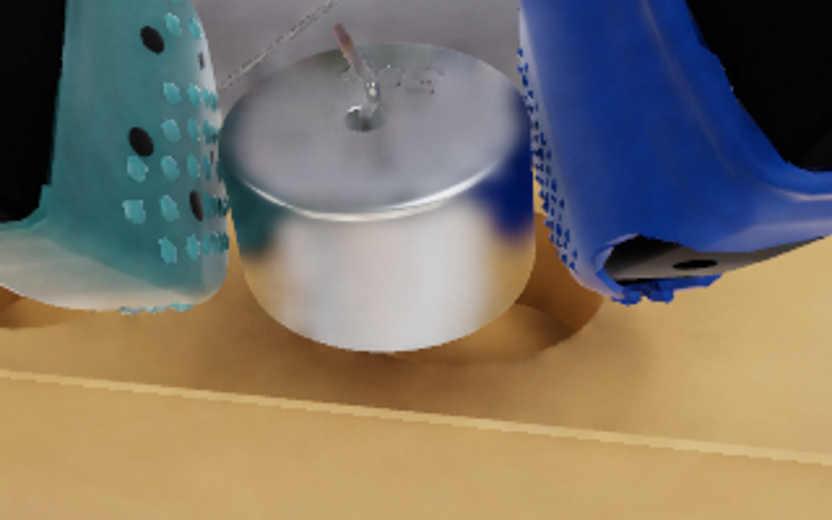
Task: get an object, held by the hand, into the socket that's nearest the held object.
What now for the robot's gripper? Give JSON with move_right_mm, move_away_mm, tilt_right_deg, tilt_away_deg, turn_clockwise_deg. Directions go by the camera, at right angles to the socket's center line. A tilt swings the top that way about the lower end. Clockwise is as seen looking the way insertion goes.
{"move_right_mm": 5.8, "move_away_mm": 5.6, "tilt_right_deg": 0, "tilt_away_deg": 6, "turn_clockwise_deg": 0}
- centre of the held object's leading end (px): (383, 254)
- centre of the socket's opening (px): (452, 274)
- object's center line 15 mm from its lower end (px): (365, 116)
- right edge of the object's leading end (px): (534, 244)
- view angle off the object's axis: 49 degrees
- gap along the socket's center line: 6.7 mm
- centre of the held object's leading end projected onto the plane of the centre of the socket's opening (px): (391, 314)
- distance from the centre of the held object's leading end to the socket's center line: 8.0 mm
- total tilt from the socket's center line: 6 degrees
